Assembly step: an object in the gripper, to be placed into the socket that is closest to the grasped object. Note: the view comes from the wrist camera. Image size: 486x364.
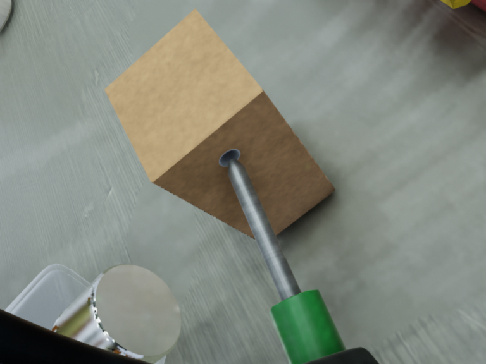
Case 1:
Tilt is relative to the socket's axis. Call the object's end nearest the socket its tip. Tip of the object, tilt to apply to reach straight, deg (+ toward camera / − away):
-5°
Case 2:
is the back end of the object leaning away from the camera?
yes
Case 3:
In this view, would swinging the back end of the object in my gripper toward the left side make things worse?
Yes
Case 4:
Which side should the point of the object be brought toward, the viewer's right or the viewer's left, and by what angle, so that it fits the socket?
The viewer's left, 9°
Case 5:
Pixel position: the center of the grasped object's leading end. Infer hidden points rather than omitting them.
(231, 160)
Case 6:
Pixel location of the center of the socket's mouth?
(229, 157)
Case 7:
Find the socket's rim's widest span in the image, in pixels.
22
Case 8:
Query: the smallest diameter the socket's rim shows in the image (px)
12
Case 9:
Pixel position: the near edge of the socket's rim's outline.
(226, 152)
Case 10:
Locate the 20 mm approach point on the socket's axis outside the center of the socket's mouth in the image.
(259, 203)
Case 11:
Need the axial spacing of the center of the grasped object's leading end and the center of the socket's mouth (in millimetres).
1.2
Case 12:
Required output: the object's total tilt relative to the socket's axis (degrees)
10
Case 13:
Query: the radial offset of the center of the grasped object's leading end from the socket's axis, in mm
0.3
